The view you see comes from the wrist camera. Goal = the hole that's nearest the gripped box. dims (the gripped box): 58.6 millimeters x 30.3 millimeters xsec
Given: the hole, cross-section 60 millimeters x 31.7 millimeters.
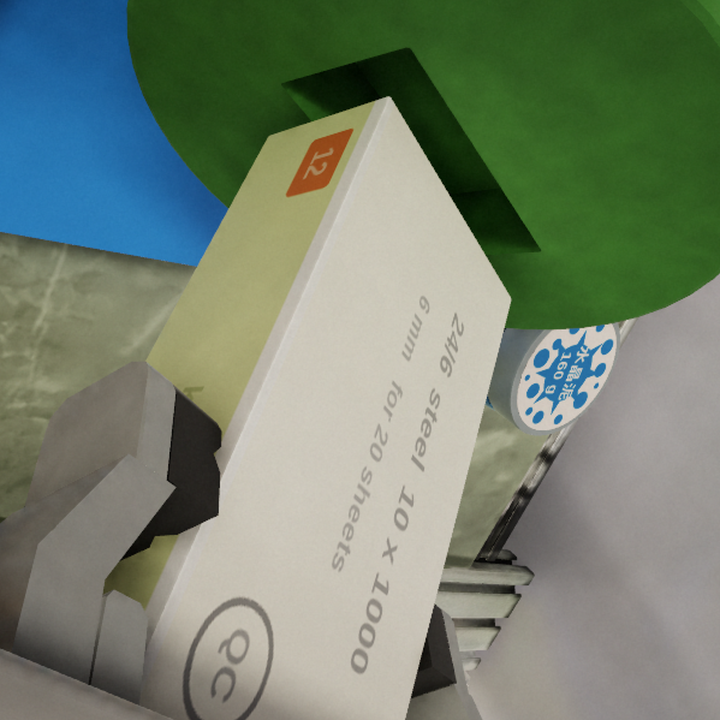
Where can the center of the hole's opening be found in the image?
[419, 173]

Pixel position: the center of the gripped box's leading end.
[397, 221]

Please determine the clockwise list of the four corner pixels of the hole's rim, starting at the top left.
[280, 83], [409, 46], [542, 251], [427, 258]

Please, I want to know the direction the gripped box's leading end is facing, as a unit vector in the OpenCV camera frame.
[0.29, -0.81, 0.51]

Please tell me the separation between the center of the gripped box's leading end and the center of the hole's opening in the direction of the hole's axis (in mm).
8.0 mm

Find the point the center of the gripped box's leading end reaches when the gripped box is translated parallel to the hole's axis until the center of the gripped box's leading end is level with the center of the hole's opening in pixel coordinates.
[409, 192]

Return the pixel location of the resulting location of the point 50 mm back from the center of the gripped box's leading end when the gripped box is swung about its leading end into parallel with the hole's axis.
[316, 428]

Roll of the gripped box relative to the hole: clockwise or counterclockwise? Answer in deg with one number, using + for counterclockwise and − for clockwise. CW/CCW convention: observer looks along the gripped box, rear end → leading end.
0

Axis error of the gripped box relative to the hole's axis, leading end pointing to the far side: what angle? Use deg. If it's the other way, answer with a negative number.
10

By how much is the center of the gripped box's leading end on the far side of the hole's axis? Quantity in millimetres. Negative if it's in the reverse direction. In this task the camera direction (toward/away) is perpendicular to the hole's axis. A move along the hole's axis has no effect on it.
8.2

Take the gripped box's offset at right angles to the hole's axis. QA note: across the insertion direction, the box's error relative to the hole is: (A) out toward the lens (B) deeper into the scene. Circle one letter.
B

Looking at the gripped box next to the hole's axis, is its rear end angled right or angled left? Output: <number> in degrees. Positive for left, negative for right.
-1
